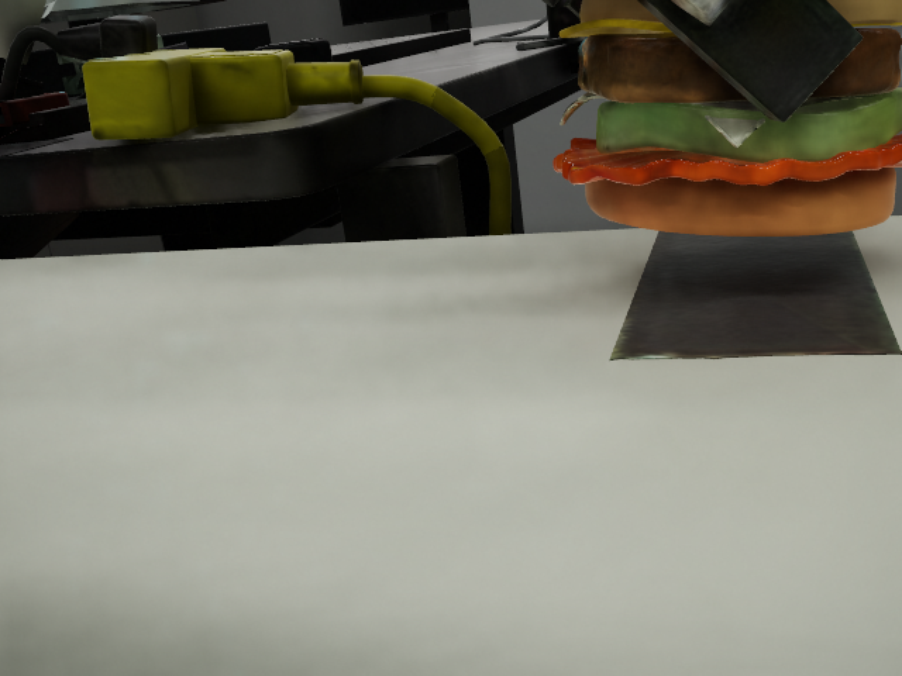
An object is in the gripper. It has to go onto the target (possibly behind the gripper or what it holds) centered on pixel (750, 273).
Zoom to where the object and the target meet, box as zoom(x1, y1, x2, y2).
zoom(402, 0, 902, 500)
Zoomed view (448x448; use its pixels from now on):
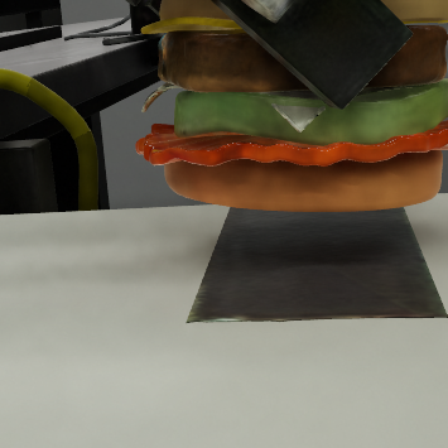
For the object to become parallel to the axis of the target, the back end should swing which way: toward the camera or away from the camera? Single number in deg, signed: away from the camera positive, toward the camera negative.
-2
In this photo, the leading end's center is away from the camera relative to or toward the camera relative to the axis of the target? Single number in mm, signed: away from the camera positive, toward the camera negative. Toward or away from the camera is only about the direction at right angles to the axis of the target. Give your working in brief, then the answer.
Leading end at (297, 187), target at (312, 244)
Gap along the axis ≈ 14.3 mm
Pushed straight on, it lands at (299, 240)
Its miss has a component of 5.1 px away from the camera
Scale that way ≈ 0.99 px/mm
Offset = 5.1 / 0.99 = 5.2 mm
=> +5.2
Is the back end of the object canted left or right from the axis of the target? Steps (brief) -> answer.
Leading end at (297, 187)
20 mm back along its center line: (301, 110)
If it were straight, that would be at (294, 110)
The difference has a component of 7.1 px right
At about 4.07 px/mm, that's 7.1 / 4.07 = 1.7 mm
Its back end leans asin(1.7 / 20) = 5° that way, so its leading end points left
=> Right
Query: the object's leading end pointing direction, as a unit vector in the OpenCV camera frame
[0.03, 0.96, 0.29]
